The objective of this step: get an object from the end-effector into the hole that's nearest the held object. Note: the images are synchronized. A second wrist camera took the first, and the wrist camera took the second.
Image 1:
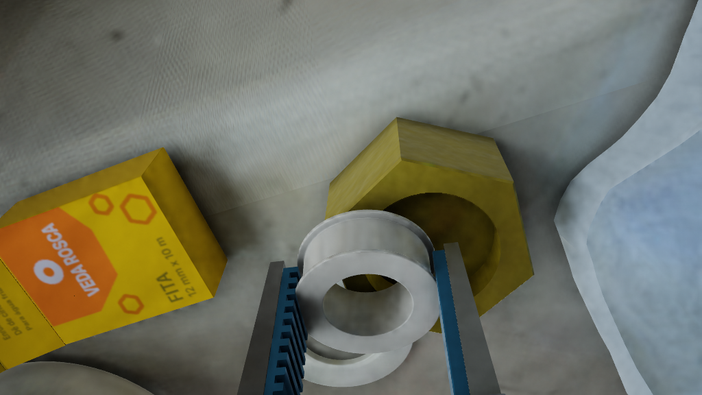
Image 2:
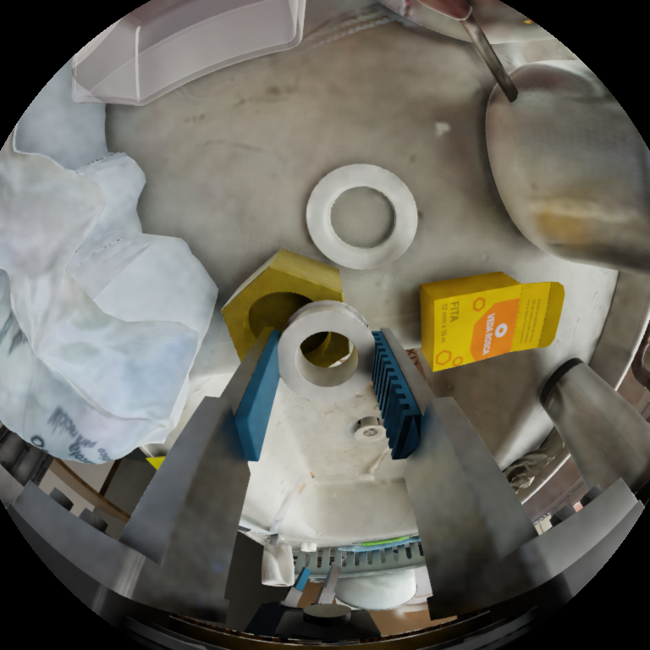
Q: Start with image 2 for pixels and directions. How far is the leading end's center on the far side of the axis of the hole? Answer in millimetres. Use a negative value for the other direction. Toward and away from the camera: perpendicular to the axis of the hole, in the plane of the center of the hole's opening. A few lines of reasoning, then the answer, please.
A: Image 2: leading end at (326, 343), hole at (286, 333)
Image 1: leading end at (366, 262), hole at (430, 254)
Let g be the gap along the axis, d the offset away from image 2's camera, and s the offset to the right in image 2
s ≈ 17.3 mm
In image 2 it looks 0.0 mm out along the axis: 0.54 g + 0.83 d - 0.13 s = 0.0
In image 1 it looks -0.3 mm out along the axis: 0.54 g - 0.83 d - 0.14 s = -0.3
Solving: g = 4.0 mm, d = 0.1 mm
Answer: 0.1
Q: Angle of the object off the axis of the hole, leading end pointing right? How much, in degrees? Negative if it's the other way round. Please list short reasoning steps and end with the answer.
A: Leading end at (326, 343)
10 mm back along its center line: (326, 354)
If it were straight, that would be at (326, 358)
The difference has a component of 0.6 px left
At about 2.67 px/mm, that's 0.6 / 2.67 = 0.2 mm
Its tail end leans asin(0.2 / 10) = 1° that way, so its leading end points right
Answer: 1
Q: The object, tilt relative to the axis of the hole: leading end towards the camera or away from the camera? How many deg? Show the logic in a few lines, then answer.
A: If it were straight, the object would be seen about 34° from end-on
It's seen about 23° from end-on
Its tail end leans 34 - 23 = 11° towards the camera, so its leading end points away from the camera
Answer: away, 11°
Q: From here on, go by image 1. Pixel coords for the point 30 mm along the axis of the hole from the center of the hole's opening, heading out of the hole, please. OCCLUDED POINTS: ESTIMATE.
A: (441, 325)
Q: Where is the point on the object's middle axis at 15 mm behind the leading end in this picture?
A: (367, 305)
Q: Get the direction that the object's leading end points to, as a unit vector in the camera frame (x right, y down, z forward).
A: [0.00, -0.61, 0.79]
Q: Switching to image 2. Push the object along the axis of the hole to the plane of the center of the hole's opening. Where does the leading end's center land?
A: (326, 338)
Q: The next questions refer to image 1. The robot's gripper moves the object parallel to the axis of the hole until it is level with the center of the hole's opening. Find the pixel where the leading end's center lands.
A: (366, 254)
